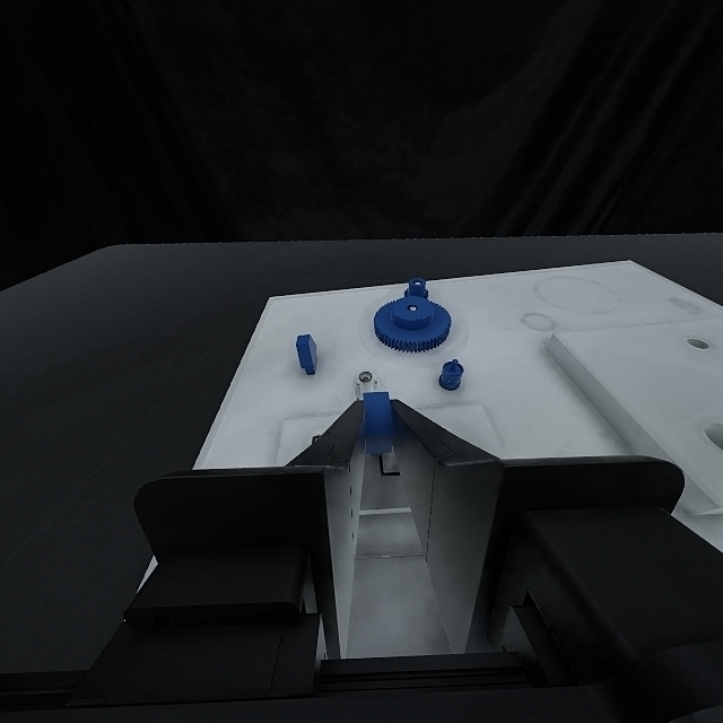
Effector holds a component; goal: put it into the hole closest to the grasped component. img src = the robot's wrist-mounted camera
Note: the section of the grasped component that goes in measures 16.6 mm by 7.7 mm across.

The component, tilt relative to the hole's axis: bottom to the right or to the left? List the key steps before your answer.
Bottom at (375, 439)
20 mm back along its center line: (377, 420)
If it were straight, that would be at (373, 419)
The difference has a component of 3.5 px to the right
At about 2.23 px/mm, that's 3.5 / 2.23 = 1.6 mm
Its rear end leans asin(1.6 / 20) = 5° that way, so its bottom points to the left
Final answer: left
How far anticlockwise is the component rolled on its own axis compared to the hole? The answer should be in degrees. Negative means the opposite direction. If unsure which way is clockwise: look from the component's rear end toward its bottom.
+1
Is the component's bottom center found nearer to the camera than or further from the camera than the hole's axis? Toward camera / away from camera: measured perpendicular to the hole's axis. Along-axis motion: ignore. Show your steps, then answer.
Bottom at (375, 439), hole at (392, 451)
Gap along the axis ≈ 5.4 mm
Pushed straight in, it lands at (376, 444)
Its miss has a component of 7.9 px further from the camera
Scale that way ≈ 1.89 px/mm
Offset = 7.9 / 1.89 = 4.2 mm
Final answer: further
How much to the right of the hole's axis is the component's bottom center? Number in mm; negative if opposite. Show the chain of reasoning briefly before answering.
Bottom at (375, 439), hole at (392, 451)
Gap along the axis ≈ 5.4 mm
Pushed straight in, it lands at (376, 444)
Its miss has a component of 15.4 px to the left
Scale that way ≈ 1.93 px/mm
Offset = 15.4 / 1.93 = 8.0 mm
Final answer: -8.0
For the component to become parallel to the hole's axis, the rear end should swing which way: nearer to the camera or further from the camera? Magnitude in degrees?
further, 1°
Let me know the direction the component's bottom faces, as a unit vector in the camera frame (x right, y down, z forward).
[0.01, 0.68, 0.73]
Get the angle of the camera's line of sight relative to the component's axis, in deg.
25°
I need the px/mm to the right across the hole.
2.0
